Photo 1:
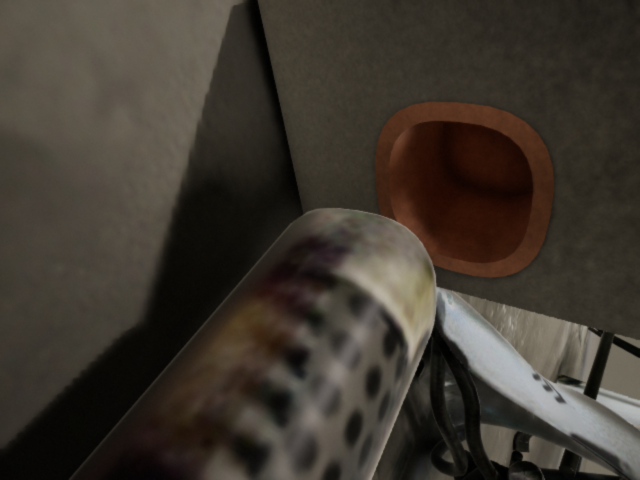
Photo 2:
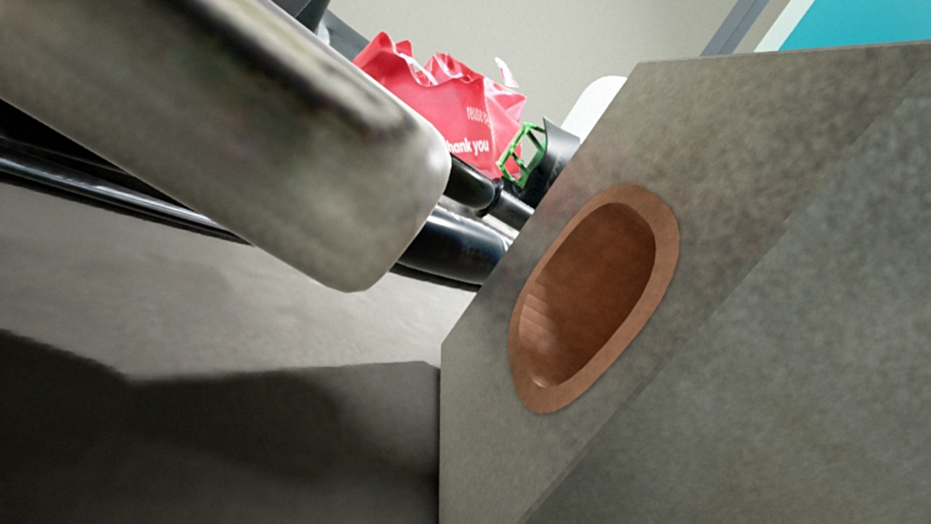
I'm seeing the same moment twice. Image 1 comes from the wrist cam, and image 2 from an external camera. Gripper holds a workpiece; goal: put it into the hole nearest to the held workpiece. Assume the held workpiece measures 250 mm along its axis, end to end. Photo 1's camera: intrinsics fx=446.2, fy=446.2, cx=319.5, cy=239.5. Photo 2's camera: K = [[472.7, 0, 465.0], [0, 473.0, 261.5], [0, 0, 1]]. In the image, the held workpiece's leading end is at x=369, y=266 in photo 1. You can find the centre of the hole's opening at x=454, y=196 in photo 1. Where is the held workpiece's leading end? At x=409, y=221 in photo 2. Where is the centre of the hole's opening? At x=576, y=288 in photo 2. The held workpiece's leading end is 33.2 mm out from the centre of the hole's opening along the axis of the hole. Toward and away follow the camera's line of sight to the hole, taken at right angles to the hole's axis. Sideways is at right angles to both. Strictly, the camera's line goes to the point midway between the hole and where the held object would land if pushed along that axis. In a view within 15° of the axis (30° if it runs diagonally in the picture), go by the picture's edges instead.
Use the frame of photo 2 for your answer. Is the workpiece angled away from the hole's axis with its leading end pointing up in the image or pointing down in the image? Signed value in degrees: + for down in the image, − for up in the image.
4
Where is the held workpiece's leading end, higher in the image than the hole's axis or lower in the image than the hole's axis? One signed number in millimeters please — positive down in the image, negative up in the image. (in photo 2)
5.0
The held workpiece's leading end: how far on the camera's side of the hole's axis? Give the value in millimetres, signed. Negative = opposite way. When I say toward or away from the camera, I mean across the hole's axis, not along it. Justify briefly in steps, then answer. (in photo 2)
Photo 2: leading end at x=409, y=221, hole at x=576, y=288
Photo 1: leading end at x=369, y=266, hole at x=454, y=196
Let g be the gap along the axis, d the offset away from photo 2's camera, and s the offset downward in photo 2
s ≈ 5.0 mm
In photo 2 it looks 30.6 mm out along the axis: 0.9 g + 0.44 d - 0.01 s = 30.6
In photo 1 it looks 21.0 mm out along the axis: 0.57 g - 0.56 d + 0.6 s = 21.0
Solving: g = 33.2 mm, d = 1.7 mm
Answer: -1.7
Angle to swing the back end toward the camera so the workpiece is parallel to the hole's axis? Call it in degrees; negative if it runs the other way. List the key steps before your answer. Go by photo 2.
Leading end at x=409, y=221
50 mm back along its center line: x=124, y=29
If it were straight, that would be at x=125, y=57
The difference has a component of 16.3 px toward the camera
At about 4.03 px/mm, that's 16.3 / 4.03 = 4.0 mm
Its back end leans asin(4.0 / 50) = 5° that way, so its leading end points away from the camera
Answer: -5
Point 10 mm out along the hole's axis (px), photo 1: x=438, y=216
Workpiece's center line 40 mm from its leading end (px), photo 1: x=259, y=440
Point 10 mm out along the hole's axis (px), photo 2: x=533, y=262
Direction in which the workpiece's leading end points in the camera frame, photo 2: [0.79, 0.53, 0.31]
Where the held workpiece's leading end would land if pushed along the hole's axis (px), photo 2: x=558, y=308
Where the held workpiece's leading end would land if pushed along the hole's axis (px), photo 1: x=433, y=191
